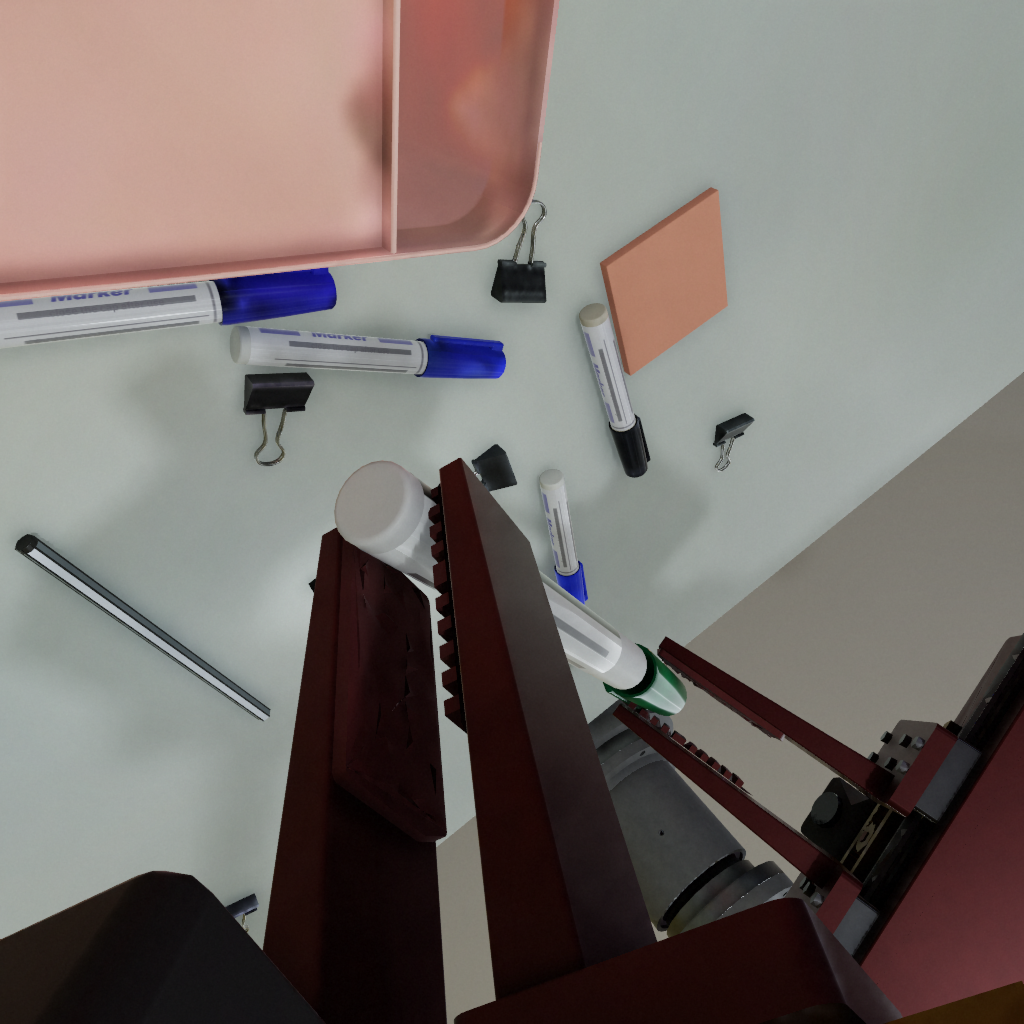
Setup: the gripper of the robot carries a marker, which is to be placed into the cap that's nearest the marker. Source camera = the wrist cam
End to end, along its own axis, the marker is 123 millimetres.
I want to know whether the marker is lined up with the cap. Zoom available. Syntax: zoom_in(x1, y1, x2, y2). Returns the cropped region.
zoom_in(530, 610, 680, 760)
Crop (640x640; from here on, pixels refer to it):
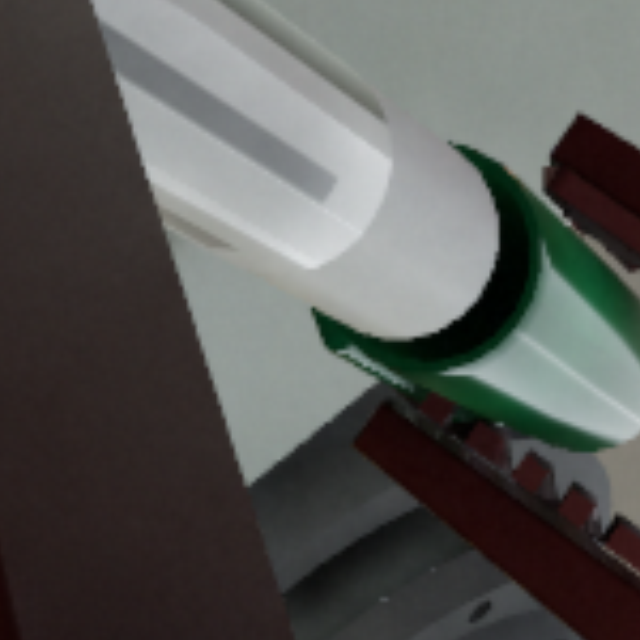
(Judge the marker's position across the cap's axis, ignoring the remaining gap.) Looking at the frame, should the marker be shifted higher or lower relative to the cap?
Higher
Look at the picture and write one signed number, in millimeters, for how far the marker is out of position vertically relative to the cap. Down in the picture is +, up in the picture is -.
+1.3 mm
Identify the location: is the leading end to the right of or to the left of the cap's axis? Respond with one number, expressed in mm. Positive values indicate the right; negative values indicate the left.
1.5
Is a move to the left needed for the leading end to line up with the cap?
Yes
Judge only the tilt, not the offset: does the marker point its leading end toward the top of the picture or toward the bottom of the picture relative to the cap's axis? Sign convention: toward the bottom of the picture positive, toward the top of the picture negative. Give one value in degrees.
-1
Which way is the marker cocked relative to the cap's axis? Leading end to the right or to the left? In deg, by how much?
0 deg
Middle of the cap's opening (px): [427, 254]
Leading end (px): [402, 238]
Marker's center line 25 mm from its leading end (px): [275, 155]
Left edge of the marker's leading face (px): [304, 247]
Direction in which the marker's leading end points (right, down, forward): [0.42, 0.36, 0.83]
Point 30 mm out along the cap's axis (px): [285, 155]
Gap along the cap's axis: 11.2 mm
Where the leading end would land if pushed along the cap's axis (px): [450, 271]
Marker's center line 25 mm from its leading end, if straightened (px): [277, 150]
